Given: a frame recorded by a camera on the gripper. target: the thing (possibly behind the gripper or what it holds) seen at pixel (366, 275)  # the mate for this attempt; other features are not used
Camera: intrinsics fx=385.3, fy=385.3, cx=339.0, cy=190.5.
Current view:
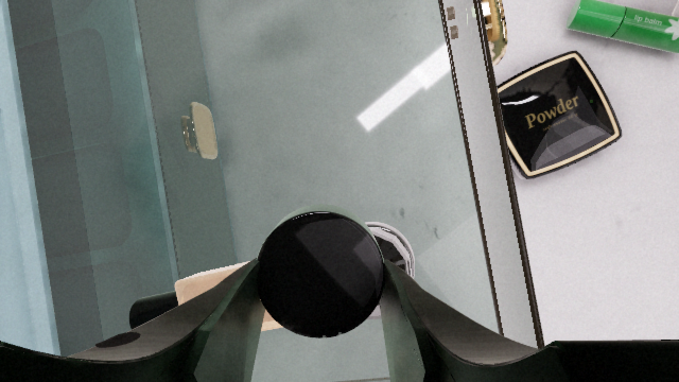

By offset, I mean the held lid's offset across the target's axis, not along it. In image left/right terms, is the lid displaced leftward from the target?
Yes
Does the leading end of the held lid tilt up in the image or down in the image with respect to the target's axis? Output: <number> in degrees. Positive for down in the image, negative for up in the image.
-5
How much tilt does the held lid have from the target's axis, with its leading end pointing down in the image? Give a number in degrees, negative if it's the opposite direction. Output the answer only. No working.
-5
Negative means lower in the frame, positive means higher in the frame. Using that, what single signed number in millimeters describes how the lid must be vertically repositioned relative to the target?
-9.3 mm
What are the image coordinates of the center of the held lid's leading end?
[322, 261]
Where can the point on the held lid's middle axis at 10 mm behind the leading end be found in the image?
[321, 269]
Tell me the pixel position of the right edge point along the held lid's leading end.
[379, 260]
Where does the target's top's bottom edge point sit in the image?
[366, 320]
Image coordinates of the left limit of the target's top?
[322, 273]
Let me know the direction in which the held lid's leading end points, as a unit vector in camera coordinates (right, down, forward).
[-0.01, -0.10, 1.00]
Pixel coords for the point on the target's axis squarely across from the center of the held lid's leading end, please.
[359, 287]
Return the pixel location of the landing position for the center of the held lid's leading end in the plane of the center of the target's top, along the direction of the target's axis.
[332, 253]
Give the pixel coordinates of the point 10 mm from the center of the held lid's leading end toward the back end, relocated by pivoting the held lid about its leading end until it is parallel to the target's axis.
[315, 266]
